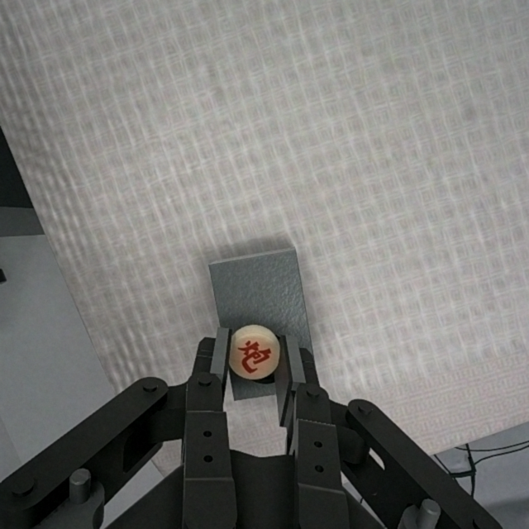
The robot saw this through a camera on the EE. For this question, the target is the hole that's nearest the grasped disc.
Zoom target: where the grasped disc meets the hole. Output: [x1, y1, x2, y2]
[190, 270, 350, 430]
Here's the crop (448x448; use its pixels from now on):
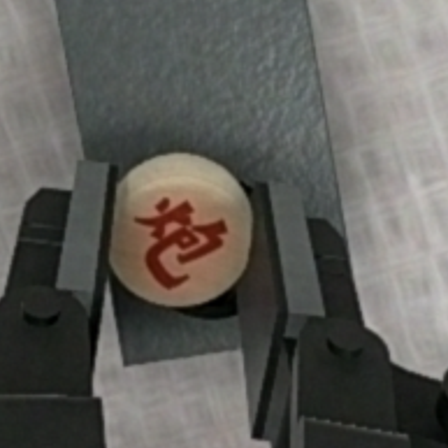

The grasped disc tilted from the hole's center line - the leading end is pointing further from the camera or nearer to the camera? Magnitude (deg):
11 degrees nearer

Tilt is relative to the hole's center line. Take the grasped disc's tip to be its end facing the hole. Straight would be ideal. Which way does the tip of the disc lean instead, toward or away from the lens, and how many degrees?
Toward the lens, 11°

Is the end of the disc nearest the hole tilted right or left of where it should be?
left

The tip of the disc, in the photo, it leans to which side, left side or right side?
left

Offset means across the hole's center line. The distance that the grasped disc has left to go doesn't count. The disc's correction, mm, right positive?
6.5 mm

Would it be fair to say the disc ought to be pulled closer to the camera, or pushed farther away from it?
pushed

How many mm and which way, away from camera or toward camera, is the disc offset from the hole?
6.9 mm toward the camera.

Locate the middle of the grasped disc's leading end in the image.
[178, 213]

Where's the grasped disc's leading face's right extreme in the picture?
[246, 223]

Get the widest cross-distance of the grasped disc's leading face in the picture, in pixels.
139

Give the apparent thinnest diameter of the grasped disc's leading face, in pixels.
124

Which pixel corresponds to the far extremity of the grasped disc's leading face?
[164, 274]

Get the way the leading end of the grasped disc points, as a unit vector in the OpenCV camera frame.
[-0.04, -0.30, 0.95]

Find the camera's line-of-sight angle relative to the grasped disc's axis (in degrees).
28

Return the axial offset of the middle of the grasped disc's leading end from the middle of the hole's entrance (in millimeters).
7.0

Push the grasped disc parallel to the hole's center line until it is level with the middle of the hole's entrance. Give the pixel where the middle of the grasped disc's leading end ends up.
[181, 202]

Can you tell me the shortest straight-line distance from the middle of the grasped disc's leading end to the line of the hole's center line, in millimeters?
9.5
